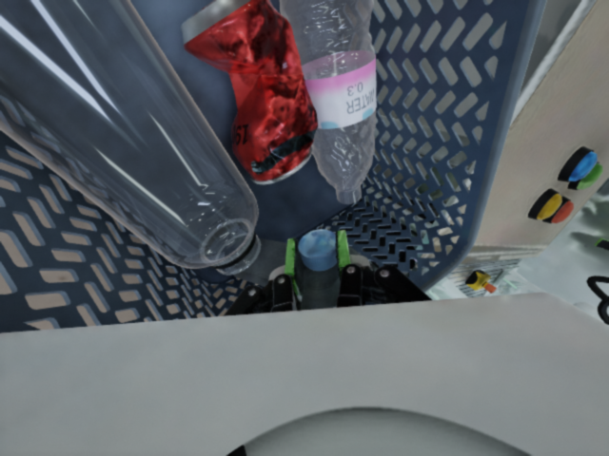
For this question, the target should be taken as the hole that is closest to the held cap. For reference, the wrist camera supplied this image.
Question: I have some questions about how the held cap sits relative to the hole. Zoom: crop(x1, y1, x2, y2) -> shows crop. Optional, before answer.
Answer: crop(270, 210, 370, 310)
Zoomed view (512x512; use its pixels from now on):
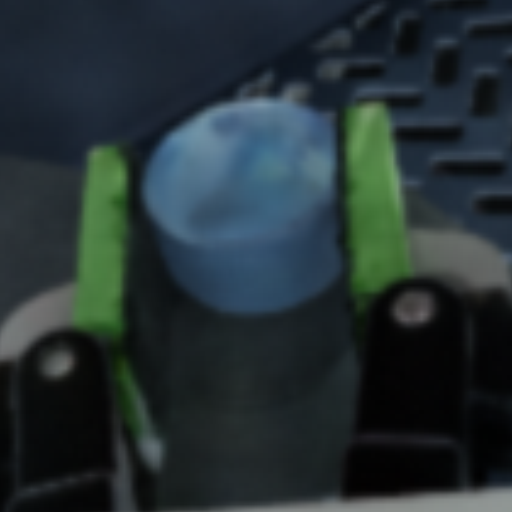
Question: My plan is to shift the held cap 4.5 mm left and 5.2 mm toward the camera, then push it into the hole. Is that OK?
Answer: Yes. It's already straight, so go ahead.
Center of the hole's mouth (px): [252, 307]
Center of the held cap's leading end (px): [263, 242]
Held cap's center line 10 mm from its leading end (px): [251, 198]
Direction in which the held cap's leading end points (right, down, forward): [0.23, 0.73, 0.64]
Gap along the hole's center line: 8.2 mm
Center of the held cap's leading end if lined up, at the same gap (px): [242, 275]
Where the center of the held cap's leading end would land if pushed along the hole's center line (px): [272, 275]
